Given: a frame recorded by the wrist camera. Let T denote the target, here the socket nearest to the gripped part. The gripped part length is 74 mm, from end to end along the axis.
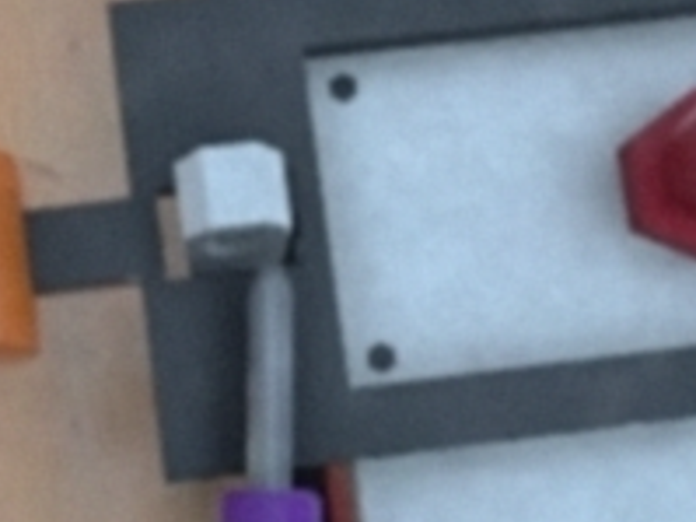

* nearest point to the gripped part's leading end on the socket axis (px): (240, 274)
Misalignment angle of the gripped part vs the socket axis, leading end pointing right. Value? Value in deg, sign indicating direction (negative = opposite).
8
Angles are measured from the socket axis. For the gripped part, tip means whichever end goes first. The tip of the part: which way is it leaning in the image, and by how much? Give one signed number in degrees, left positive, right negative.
-8°
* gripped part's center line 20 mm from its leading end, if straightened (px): (288, 397)
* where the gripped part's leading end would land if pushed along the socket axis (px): (266, 235)
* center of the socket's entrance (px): (237, 244)
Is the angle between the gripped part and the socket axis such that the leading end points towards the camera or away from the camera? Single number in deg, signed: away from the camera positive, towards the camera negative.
5
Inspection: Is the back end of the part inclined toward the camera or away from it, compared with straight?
The back end is inclined 5° toward the camera.
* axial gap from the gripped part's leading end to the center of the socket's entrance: 4.7 mm
